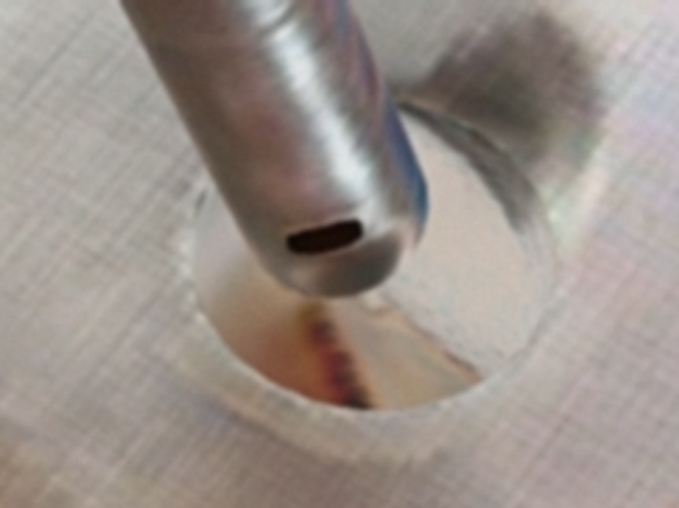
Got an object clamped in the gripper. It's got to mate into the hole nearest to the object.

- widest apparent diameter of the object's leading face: 191 px
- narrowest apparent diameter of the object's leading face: 178 px
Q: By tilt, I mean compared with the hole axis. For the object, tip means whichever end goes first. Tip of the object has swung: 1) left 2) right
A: 2
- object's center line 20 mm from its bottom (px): [293, 119]
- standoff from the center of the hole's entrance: 5.5 mm
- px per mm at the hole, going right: 13.4
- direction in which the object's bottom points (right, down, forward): [0.17, 0.17, 0.97]
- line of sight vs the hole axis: 33 degrees
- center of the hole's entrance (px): [372, 253]
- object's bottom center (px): [335, 209]
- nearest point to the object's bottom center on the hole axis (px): [376, 212]
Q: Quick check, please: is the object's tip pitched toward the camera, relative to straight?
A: No
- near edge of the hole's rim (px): [358, 411]
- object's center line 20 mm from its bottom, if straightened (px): [348, 51]
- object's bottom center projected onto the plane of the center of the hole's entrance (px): [332, 250]
